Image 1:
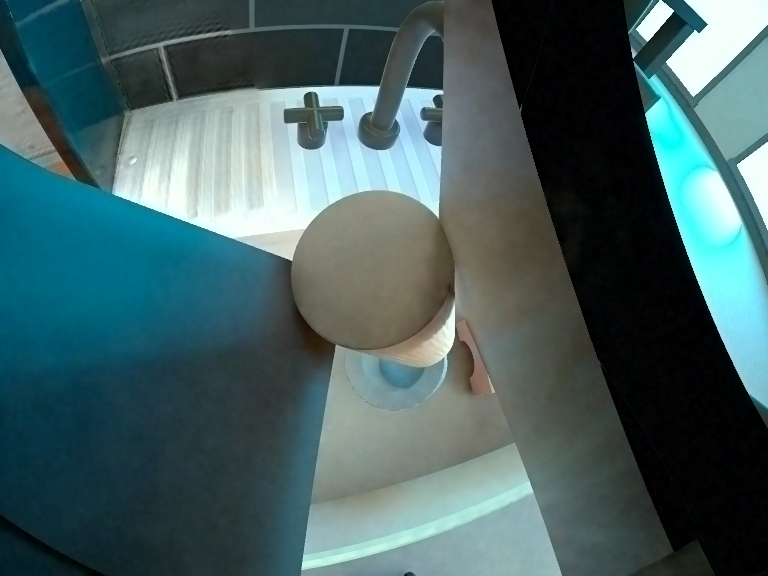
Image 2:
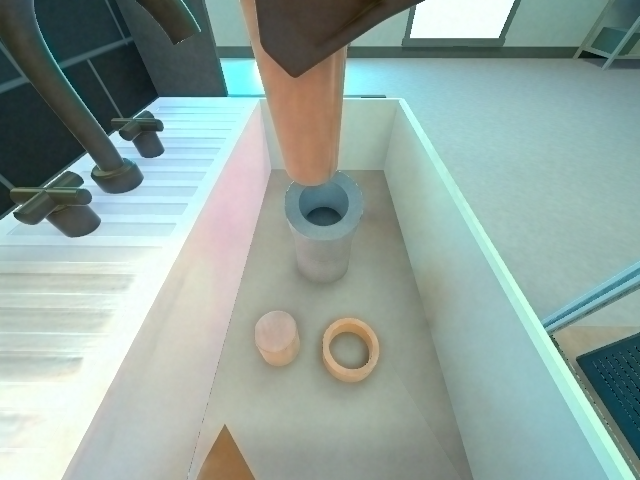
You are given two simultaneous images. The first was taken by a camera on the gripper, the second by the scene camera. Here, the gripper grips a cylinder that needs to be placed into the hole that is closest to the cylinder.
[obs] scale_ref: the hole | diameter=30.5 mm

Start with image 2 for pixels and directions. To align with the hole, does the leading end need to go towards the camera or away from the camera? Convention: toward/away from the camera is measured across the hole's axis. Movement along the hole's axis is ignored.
Towards
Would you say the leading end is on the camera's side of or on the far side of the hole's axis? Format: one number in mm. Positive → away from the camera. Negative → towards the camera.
+16
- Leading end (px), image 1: (419,332)
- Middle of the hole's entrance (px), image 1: (393,359)
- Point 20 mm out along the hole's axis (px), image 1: (385,357)
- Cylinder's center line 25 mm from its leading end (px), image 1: (412,323)
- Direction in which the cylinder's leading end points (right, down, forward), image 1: [0.20, 0.25, 0.95]
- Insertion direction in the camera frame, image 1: [0.19, 0.24, 0.95]
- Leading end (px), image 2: (311,162)
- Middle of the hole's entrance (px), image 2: (323,202)
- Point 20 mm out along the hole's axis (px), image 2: (323,185)
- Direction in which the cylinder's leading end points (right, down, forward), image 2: [0.02, 0.29, 0.96]
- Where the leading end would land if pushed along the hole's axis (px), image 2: (312,179)
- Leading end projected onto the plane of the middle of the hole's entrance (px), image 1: (423,336)
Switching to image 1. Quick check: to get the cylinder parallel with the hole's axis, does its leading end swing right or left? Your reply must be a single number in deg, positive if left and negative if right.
0
